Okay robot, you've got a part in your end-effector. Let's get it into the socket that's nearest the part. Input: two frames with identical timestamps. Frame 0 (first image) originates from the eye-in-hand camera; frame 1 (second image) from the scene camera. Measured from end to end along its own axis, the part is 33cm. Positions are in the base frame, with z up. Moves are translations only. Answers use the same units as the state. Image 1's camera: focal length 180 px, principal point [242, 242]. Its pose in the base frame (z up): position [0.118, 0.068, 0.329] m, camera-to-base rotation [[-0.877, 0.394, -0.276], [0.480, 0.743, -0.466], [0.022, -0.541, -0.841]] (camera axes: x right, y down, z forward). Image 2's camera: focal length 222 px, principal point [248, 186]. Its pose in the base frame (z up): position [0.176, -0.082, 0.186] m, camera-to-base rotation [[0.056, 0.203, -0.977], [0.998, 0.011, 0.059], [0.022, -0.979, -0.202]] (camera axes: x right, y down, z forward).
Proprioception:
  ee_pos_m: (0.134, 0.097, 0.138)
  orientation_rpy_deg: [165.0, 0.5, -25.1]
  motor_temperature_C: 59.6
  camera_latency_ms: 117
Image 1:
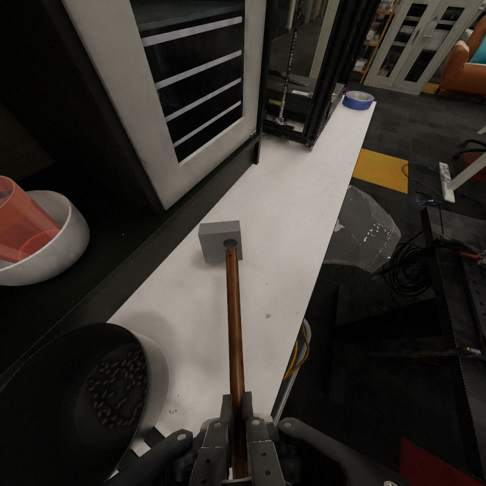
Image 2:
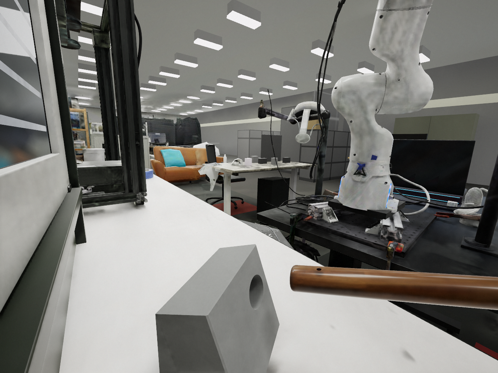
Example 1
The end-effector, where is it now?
(0.134, 0.097, 0.138)

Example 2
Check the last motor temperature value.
59.6 C

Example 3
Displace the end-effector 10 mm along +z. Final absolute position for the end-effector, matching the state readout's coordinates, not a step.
(0.134, 0.097, 0.148)
